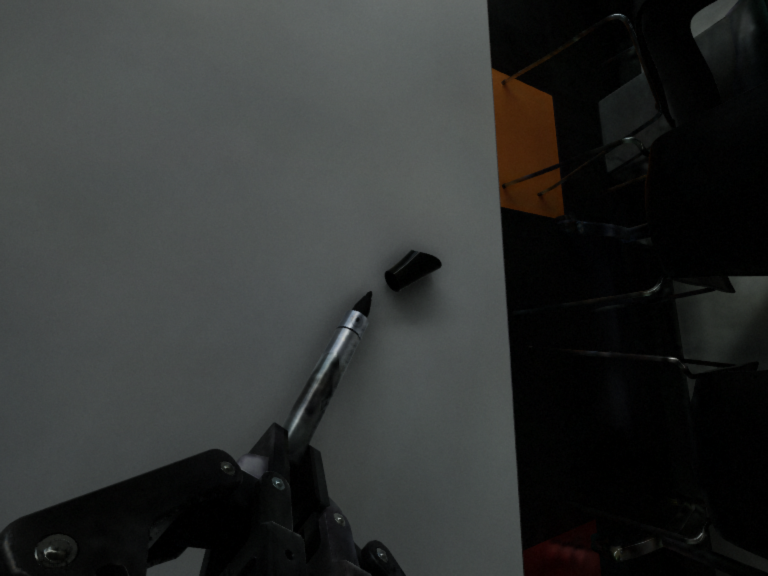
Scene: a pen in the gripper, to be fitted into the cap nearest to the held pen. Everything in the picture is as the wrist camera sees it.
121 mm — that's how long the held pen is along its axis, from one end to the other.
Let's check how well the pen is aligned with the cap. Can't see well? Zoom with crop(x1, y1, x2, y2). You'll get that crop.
crop(310, 230, 420, 340)
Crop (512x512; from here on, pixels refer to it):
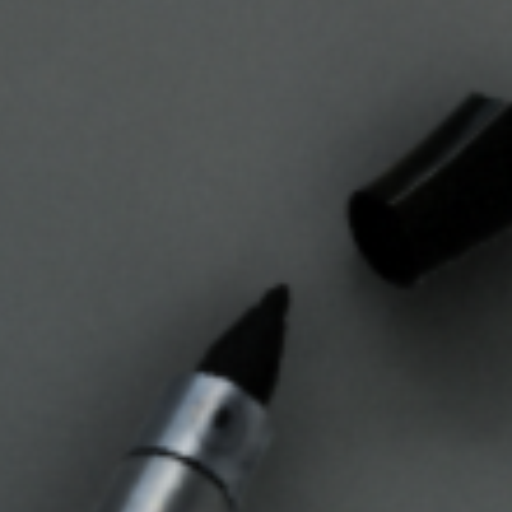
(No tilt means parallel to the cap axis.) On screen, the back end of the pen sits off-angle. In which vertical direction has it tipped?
Down
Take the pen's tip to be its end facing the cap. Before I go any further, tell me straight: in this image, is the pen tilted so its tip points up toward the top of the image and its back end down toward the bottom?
Yes
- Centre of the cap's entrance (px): (382, 239)
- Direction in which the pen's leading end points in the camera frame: [0.34, -0.69, 0.64]
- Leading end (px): (284, 286)
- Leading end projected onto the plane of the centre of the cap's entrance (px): (374, 231)
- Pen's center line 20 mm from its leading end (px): (228, 392)
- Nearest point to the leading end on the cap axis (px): (292, 293)
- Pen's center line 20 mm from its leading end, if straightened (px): (167, 356)
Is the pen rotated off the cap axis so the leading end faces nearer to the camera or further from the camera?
Further
